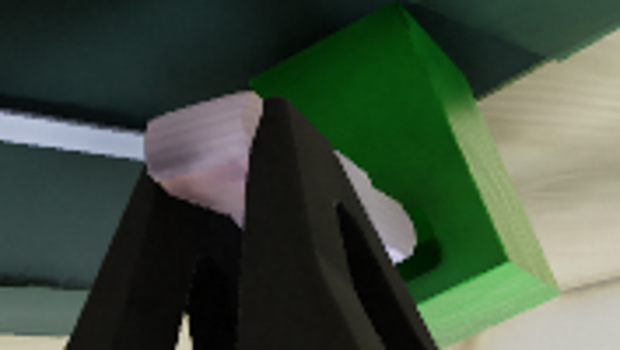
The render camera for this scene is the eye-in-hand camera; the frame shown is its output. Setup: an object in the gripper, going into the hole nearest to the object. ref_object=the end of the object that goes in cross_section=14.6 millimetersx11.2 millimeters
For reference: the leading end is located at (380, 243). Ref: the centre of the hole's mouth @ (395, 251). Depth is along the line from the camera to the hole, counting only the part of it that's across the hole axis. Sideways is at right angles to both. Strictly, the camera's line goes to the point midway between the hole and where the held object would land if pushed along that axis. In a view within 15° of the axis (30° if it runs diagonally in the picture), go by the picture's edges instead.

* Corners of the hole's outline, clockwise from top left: (345, 239), (421, 201), (447, 263), (369, 300)
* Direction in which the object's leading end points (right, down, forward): [0.35, 0.24, 0.91]
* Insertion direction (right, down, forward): [0.34, 0.20, 0.92]
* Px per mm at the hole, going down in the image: 5.8
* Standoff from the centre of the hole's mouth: 2.4 mm
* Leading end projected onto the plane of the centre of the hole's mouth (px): (385, 245)

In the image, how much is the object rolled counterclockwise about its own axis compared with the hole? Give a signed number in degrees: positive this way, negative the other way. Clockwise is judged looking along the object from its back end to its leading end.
-13

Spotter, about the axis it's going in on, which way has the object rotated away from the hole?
Clockwise

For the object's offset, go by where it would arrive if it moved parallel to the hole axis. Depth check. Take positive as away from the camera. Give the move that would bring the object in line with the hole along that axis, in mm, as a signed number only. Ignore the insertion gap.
-2.2

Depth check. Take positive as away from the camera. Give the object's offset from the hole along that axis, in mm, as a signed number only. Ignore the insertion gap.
+2.2

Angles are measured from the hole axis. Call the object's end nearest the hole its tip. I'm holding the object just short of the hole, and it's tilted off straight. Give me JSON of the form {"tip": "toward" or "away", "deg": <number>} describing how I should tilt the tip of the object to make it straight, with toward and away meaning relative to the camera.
{"tip": "away", "deg": 2}

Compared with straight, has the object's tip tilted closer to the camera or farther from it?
Closer to the camera.

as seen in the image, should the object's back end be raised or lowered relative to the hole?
it should be lowered.

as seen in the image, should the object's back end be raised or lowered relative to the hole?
it should be lowered.
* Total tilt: 3 deg
